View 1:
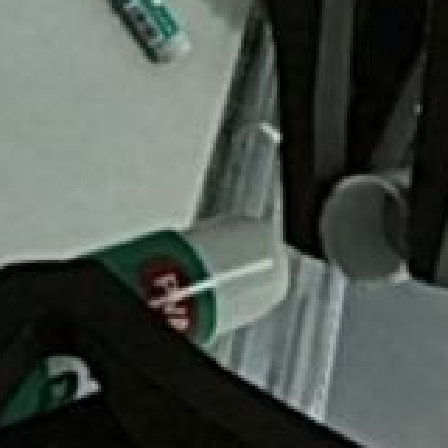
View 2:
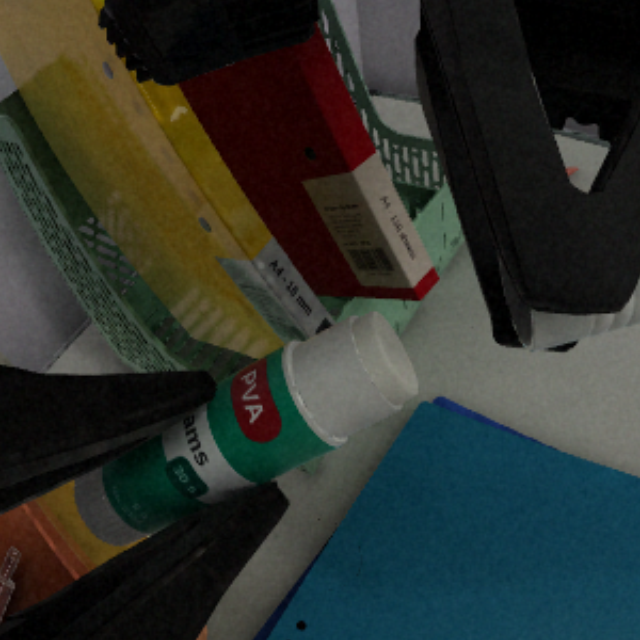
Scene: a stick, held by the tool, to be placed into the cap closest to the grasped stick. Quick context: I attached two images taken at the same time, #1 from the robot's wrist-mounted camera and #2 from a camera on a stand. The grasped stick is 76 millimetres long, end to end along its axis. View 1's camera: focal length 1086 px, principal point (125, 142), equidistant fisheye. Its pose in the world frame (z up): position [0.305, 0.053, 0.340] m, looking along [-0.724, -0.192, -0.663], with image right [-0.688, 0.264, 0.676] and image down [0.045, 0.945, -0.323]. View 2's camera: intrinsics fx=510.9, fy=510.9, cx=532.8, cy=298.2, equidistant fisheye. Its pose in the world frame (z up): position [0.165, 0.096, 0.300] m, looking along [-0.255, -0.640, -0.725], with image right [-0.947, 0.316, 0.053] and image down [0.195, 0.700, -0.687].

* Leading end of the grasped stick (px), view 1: (258, 259)
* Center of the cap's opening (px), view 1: (365, 231)
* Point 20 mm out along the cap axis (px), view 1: (295, 247)
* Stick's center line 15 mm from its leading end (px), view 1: (184, 287)
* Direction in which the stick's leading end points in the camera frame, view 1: [0.83, -0.23, 0.51]
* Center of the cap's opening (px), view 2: (514, 291)
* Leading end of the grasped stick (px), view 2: (397, 351)
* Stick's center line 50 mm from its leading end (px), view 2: (179, 465)
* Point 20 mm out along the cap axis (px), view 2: (388, 320)
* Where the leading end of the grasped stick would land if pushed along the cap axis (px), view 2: (515, 323)
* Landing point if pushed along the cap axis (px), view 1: (330, 243)
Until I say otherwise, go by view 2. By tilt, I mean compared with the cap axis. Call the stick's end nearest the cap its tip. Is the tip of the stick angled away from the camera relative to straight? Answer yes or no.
no
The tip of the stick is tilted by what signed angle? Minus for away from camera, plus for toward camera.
+8°
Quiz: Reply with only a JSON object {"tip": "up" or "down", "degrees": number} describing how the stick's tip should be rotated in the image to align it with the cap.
{"tip": "down", "degrees": 14}
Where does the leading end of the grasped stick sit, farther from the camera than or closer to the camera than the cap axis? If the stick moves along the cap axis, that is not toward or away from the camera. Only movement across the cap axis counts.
Farther
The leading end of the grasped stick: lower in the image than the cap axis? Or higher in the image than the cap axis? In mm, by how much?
Lower, 5 mm
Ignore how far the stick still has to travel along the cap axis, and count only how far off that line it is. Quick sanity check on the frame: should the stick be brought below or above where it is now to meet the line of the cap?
Above
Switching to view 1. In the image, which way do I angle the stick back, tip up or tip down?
Tip down
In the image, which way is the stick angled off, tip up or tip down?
Tip up
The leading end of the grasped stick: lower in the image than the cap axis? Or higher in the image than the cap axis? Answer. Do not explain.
Lower
